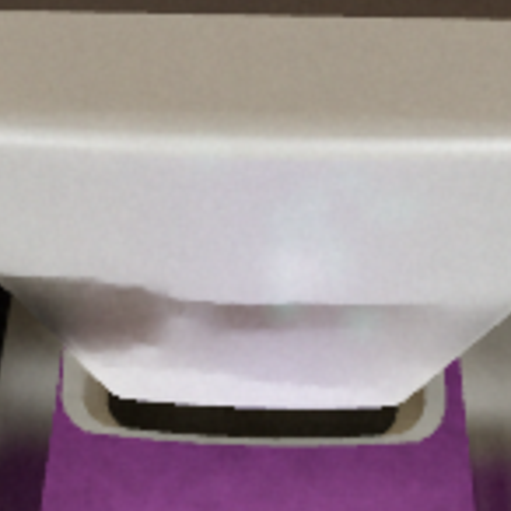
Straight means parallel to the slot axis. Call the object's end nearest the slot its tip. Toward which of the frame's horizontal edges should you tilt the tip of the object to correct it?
Toward the top edge
